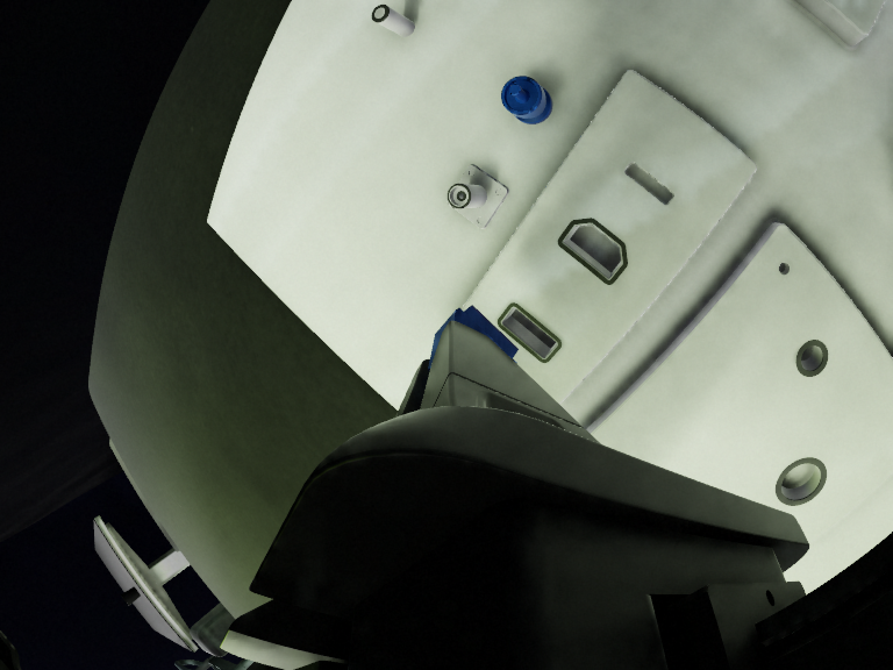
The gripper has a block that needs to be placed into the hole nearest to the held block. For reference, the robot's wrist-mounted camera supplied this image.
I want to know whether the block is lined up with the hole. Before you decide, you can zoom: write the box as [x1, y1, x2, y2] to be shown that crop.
[450, 250, 600, 400]
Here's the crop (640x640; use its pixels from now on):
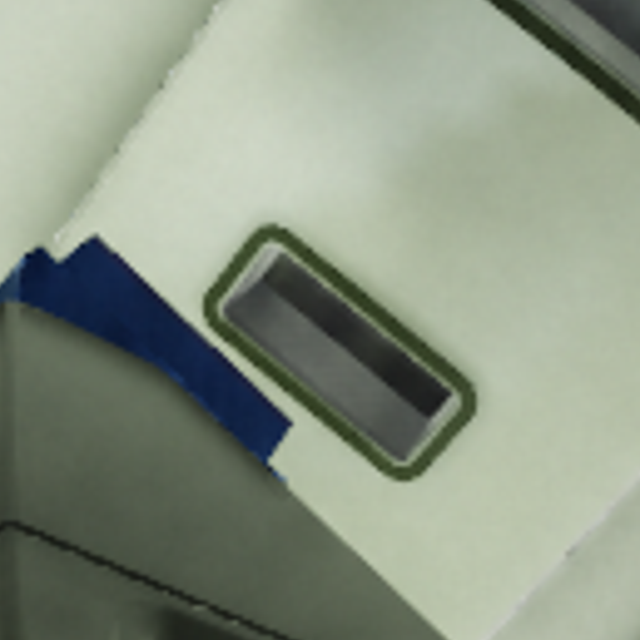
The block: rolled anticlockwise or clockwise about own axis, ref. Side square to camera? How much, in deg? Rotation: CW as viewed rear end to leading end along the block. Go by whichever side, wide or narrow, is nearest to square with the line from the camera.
Clockwise, 1 degree
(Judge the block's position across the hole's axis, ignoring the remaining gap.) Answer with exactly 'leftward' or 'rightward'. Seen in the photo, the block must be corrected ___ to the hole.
rightward
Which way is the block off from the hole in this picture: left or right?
left
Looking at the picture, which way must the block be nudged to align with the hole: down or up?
Down
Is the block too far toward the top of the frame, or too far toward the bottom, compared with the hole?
Too far toward the top
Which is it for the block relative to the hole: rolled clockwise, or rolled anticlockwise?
Clockwise
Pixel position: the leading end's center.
(163, 360)
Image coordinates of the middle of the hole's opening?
(338, 354)
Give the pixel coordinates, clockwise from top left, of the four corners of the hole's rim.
(271, 243), (459, 399), (402, 464), (219, 311)
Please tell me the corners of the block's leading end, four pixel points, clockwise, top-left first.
(94, 232), (294, 423), (230, 484), (35, 298)
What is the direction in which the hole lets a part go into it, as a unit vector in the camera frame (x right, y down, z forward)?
[0.43, -0.29, 0.86]
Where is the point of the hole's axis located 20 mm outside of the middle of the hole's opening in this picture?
(265, 435)
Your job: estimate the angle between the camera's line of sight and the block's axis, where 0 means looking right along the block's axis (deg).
27 degrees
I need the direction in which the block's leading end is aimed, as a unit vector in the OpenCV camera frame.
[0.40, -0.34, 0.85]
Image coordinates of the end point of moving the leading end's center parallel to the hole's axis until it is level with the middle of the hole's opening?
(288, 255)
